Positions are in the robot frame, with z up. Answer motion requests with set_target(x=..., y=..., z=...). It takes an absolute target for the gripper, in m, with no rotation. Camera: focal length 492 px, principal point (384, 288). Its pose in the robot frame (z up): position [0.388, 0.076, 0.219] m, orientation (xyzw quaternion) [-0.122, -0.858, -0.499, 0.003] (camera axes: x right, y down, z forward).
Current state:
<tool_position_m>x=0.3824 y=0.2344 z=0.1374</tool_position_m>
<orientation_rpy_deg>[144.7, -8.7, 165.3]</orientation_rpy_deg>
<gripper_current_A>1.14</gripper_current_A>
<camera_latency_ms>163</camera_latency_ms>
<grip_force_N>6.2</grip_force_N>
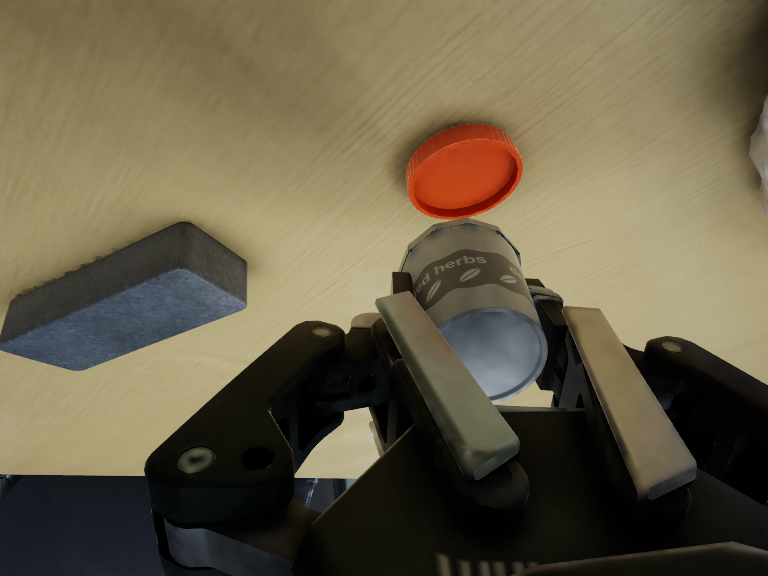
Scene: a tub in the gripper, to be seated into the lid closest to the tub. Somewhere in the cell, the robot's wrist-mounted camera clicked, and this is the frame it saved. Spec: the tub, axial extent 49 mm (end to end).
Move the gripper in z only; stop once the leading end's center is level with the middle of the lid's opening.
set_target(x=0.3824, y=0.2344, z=0.0849)
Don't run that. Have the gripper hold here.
set_target(x=0.3824, y=0.2344, z=0.1374)
